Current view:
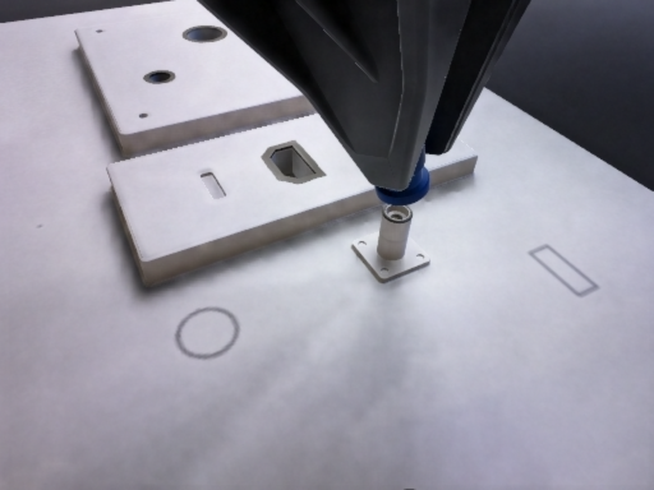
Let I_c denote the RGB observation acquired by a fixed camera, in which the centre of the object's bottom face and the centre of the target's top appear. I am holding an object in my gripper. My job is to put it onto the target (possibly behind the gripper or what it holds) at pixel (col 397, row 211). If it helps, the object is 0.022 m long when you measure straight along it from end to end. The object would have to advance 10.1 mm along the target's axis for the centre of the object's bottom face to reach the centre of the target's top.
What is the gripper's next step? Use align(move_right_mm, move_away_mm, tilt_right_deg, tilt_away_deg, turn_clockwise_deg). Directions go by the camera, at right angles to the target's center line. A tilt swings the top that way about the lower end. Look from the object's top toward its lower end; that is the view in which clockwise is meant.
align(-0.2, 2.2, 13, 10, 0)
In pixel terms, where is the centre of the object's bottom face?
(402, 187)
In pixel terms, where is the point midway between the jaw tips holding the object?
(413, 166)
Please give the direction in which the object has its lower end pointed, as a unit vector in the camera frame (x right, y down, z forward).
[0.22, 0.61, 0.76]
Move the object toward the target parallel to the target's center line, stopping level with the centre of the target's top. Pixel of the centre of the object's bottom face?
(397, 216)
